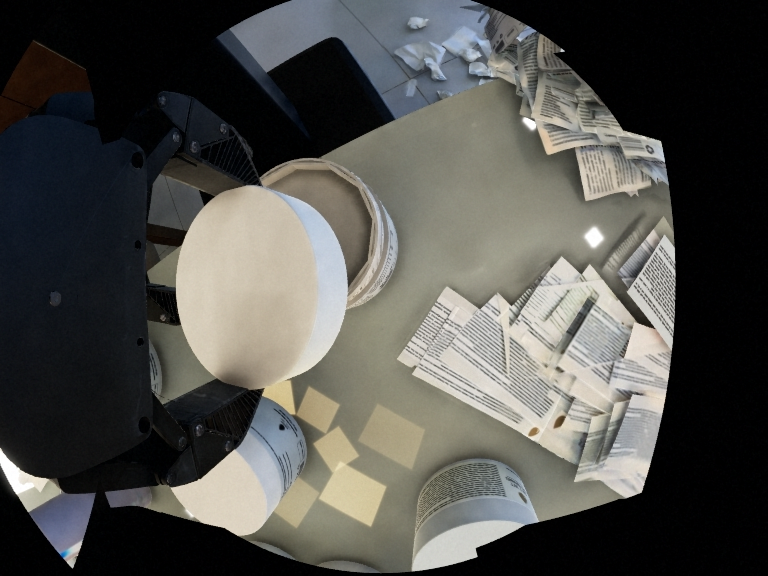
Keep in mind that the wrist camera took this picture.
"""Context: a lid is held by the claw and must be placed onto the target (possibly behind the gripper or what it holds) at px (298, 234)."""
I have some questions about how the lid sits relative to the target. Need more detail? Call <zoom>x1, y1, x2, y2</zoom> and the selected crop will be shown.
<zoom>70, 90, 460, 480</zoom>
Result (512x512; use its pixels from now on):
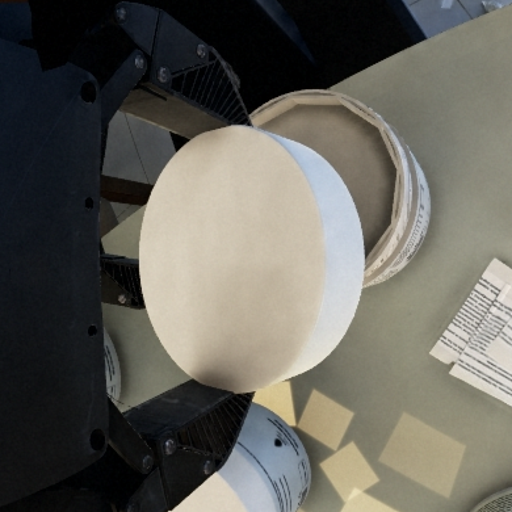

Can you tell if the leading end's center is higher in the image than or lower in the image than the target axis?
Lower

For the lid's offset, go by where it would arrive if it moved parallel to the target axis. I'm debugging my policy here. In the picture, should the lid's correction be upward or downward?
Upward

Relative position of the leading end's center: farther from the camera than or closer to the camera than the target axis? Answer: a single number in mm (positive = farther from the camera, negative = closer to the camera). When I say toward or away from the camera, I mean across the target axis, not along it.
6.9

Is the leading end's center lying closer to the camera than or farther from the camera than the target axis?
Farther

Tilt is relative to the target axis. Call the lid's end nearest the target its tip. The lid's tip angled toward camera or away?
toward

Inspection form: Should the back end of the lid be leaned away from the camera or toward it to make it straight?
The back end should be leaned 13° toward the camera.

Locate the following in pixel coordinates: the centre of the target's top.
(300, 189)

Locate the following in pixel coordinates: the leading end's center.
(257, 258)

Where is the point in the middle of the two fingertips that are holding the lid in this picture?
(249, 257)

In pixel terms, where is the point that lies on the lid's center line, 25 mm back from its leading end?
(214, 259)

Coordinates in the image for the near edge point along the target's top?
(403, 203)

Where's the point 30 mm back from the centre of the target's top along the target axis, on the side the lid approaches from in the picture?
(271, 178)

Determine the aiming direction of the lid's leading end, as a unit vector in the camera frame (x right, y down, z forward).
[0.35, -0.01, 0.94]

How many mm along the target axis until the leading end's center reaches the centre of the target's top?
17.5 mm

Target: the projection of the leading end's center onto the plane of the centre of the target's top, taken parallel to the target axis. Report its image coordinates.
(275, 258)
